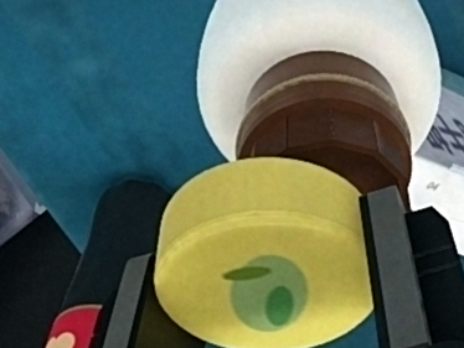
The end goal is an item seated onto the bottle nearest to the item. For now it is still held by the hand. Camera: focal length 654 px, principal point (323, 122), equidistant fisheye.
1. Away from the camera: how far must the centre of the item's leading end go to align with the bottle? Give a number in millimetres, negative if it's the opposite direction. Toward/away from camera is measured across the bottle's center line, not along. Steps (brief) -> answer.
Leading end at (267, 232), bottle at (327, 210)
Gap along the axis ≈ 8.9 mm
Pushed straight on, it lands at (269, 203)
Its miss has a component of 7.9 px toward the camera
Scale that way ≈ 3.82 px/mm
Offset = 7.9 / 3.82 = 2.1 mm
Answer: 2.1

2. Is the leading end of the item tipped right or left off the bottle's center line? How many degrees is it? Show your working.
Leading end at (267, 232)
10 mm back along its center line: (268, 274)
If it were straight, that would be at (266, 270)
The difference has a component of 2.0 px right
At about 5.62 px/mm, that's 2.0 / 5.62 = 0.4 mm
Its rear end leans asin(0.4 / 10) = 2° that way, so its leading end points left
Answer: Left, 2°

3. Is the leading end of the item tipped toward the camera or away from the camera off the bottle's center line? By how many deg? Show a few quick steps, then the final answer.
If it were straight, the item would be seen about 42° from end-on
It's seen about 48° from end-on
Its rear end leans 48 - 42 = 6° away from the camera, so its leading end points toward the camera
Answer: Toward, 6°

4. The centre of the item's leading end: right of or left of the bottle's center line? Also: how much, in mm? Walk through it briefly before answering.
Leading end at (267, 232), bottle at (327, 210)
Gap along the axis ≈ 8.9 mm
Pushed straight on, it lands at (269, 203)
Its miss has a component of 58.0 px left
Scale that way ≈ 4.99 px/mm
Offset = 58.0 / 4.99 = 11.6 mm
Answer: Left, 11.6 mm
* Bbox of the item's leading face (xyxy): [162, 153, 373, 295]
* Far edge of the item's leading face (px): (271, 295)
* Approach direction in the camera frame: [-0.04, -0.54, 0.84]
